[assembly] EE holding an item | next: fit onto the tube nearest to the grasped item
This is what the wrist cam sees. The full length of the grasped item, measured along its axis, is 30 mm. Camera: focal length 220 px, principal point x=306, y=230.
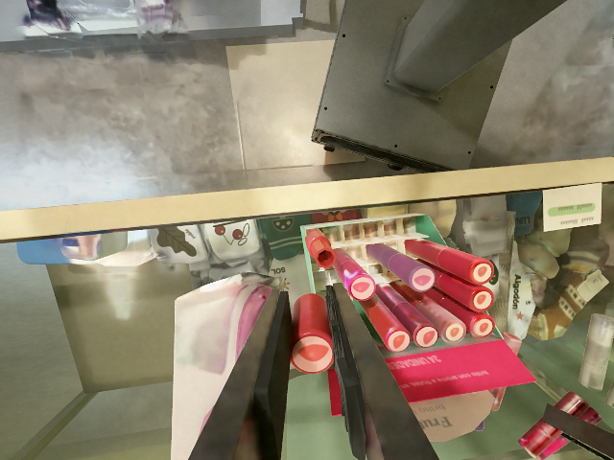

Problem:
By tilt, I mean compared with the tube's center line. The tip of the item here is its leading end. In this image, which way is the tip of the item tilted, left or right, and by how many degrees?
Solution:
Right, 4 degrees

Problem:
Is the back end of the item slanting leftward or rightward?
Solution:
It slants leftward.

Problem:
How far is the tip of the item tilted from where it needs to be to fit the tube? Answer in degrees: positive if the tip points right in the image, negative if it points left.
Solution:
+4°

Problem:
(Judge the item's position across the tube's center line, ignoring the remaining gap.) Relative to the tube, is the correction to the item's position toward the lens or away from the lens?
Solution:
Toward the lens

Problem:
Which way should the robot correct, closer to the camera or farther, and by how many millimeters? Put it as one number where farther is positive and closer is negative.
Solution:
-13.1 mm

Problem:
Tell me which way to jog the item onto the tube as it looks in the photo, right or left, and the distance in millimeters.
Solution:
Right, 16.3 millimeters

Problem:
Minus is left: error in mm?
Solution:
-16.3 mm

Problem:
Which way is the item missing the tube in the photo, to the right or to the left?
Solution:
It's missing it to the left.
